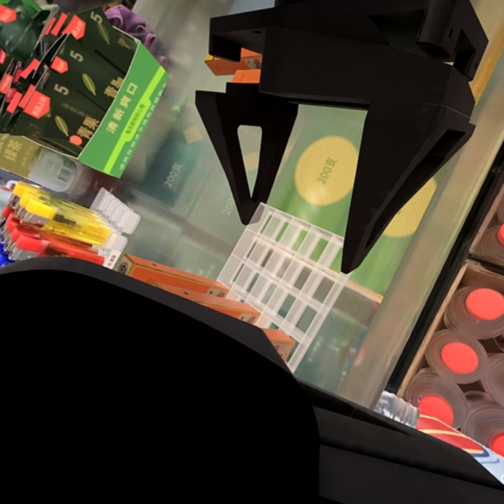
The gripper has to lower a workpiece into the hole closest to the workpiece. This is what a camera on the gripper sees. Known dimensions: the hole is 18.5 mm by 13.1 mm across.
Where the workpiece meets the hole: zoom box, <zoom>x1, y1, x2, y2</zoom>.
<zoom>230, 300, 330, 400</zoom>
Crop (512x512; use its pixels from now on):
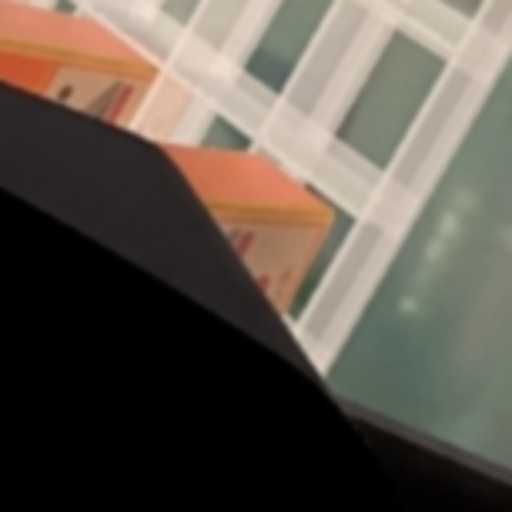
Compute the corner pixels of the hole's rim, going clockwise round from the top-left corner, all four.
(258, 145), (356, 219), (264, 377), (172, 294)
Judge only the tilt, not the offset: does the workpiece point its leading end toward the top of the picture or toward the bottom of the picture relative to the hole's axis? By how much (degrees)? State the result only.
0.7° down
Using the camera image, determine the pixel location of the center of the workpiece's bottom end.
(260, 255)
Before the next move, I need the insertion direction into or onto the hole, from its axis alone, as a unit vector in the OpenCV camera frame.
[0.53, 0.28, 0.80]
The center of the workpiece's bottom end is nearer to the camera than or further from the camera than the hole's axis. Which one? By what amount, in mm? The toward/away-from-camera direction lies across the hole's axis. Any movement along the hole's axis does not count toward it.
0.3 mm nearer
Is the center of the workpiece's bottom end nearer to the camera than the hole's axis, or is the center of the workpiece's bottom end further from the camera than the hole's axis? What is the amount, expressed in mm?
0.3 mm nearer
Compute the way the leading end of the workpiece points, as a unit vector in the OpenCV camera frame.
[0.61, 0.27, 0.74]
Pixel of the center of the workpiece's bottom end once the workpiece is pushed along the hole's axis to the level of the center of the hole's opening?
(264, 255)
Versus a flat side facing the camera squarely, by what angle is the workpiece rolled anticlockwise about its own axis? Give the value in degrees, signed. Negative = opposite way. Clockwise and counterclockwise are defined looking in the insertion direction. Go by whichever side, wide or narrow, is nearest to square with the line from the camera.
-33.4
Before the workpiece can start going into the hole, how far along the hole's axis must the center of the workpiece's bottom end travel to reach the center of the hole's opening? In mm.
1.0 mm
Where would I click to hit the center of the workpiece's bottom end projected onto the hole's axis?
(257, 258)
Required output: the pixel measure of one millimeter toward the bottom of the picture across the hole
10.2
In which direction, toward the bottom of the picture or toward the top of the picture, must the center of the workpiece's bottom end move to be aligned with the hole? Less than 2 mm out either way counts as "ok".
ok
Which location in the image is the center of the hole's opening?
(261, 258)
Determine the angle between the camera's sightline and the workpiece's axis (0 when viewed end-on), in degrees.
32.0
